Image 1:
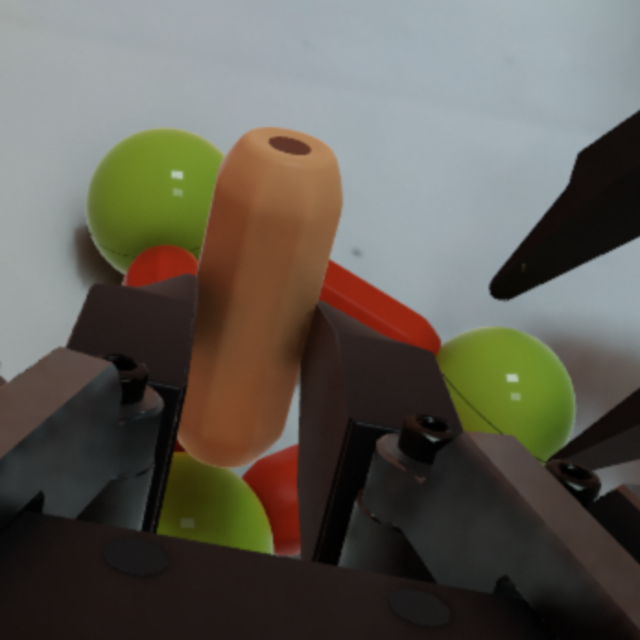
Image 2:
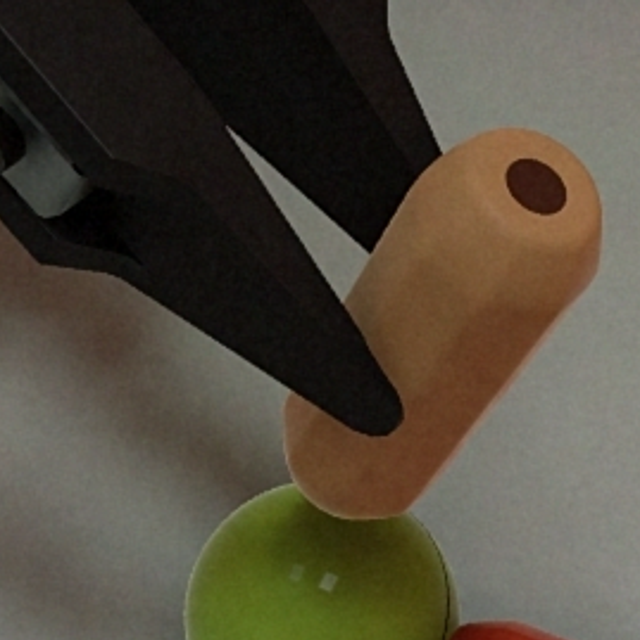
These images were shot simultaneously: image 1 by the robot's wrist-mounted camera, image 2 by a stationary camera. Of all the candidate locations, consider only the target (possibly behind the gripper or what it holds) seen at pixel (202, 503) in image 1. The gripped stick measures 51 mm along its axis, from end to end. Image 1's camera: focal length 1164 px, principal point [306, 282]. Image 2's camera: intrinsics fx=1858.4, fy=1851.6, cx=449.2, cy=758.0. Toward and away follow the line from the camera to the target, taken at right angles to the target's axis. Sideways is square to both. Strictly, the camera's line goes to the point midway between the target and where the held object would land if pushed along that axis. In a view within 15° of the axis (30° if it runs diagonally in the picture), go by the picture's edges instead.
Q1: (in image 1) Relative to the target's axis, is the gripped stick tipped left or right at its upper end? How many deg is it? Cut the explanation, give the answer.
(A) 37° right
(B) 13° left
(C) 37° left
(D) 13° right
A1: B
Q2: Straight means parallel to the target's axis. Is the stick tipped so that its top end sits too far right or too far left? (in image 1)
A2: left
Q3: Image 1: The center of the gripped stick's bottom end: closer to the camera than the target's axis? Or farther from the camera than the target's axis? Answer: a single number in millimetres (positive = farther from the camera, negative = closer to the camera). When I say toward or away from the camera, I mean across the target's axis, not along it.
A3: 1.5
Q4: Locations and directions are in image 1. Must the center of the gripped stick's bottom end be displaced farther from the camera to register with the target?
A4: no
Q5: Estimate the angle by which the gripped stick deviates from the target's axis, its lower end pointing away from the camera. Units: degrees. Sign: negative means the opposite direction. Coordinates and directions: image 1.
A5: -16
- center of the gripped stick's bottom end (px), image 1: [219, 444]
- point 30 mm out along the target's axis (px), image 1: [262, 398]
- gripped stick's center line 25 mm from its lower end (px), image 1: [252, 306]
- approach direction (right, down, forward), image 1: [-0.35, 0.64, 0.69]
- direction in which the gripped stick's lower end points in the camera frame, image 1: [-0.22, 0.87, 0.44]
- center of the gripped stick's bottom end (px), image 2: [342, 470]
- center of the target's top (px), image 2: [320, 540]
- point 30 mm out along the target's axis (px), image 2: [315, 375]
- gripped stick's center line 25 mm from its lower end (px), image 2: [427, 345]
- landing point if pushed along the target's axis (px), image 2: [343, 540]
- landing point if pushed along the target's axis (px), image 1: [194, 489]
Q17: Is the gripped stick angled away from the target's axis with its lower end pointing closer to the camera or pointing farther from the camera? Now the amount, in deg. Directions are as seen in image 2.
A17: 5° farther
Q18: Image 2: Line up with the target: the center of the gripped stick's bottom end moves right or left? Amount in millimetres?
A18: 2.6 mm left
